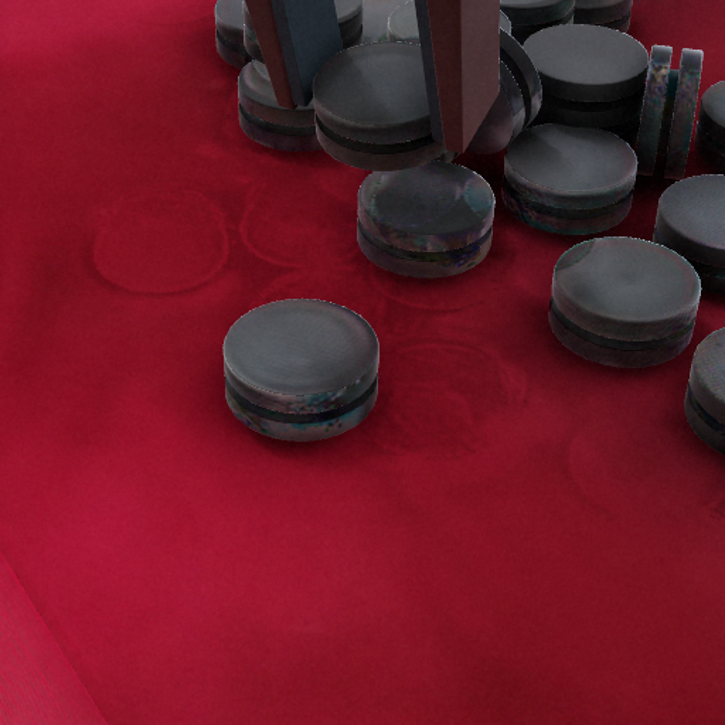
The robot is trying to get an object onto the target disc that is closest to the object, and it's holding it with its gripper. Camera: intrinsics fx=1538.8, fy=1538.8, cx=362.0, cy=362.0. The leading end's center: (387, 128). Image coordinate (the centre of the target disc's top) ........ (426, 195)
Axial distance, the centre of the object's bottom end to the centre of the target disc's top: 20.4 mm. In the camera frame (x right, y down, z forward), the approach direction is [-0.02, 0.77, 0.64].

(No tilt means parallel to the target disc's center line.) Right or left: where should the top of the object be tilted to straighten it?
right
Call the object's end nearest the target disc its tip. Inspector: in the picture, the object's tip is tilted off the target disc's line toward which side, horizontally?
Right
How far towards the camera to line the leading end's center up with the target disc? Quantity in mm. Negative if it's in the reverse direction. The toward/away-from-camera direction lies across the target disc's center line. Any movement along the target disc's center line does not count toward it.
-4
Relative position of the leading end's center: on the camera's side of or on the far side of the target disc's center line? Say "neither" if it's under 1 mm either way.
Camera's side
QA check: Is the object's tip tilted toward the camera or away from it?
The tip is tilted 5.6° away from the camera.
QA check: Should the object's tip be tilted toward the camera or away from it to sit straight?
The tip should be tilted 5.6° toward the camera.
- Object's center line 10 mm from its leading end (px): (386, 92)
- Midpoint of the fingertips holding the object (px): (386, 93)
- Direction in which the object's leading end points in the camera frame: [0.05, 0.71, 0.71]
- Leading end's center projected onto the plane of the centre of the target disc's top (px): (385, 201)
